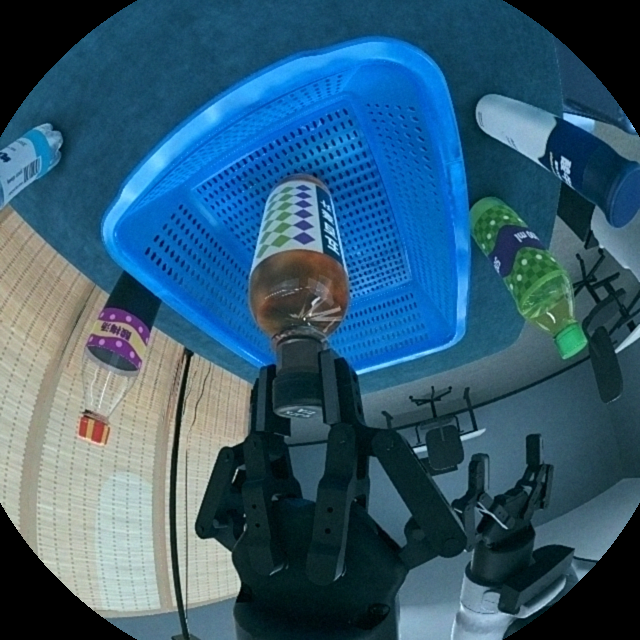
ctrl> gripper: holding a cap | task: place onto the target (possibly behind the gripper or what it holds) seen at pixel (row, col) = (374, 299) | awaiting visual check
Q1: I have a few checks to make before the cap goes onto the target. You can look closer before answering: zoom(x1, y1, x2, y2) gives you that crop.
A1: zoom(250, 350, 350, 450)
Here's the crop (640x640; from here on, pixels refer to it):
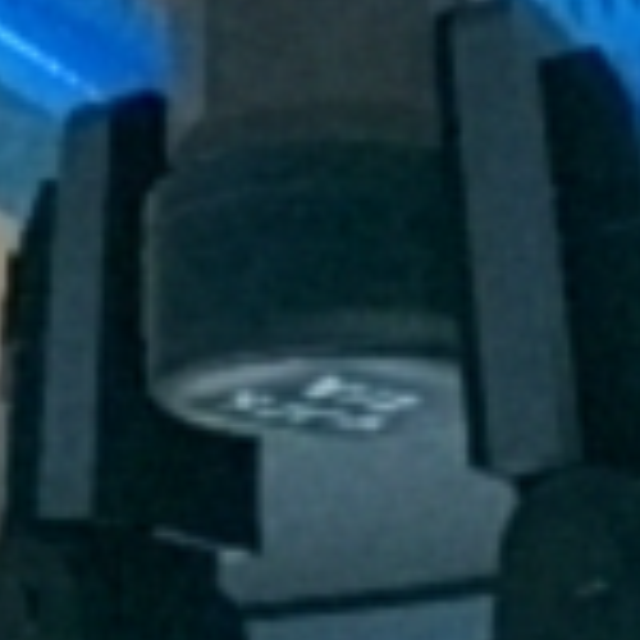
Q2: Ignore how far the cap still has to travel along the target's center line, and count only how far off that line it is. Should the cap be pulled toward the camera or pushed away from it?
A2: pulled
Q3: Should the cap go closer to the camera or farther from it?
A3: Closer
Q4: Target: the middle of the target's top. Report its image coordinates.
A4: (319,159)
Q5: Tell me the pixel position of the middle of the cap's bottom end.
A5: (331,209)
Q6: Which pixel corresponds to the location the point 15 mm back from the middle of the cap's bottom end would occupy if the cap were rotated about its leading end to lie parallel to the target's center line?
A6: (336,385)
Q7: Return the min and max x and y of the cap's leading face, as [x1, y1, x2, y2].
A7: [146, 135, 514, 268]
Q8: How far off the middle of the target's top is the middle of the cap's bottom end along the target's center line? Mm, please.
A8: 3.0 mm
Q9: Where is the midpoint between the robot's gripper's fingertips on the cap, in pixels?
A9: (337,158)
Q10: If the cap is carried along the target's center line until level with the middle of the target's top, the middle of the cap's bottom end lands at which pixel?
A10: (330,175)
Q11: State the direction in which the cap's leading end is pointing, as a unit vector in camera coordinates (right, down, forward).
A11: [-0.06, -0.82, 0.57]
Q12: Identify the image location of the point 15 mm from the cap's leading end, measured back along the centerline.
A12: (336,386)
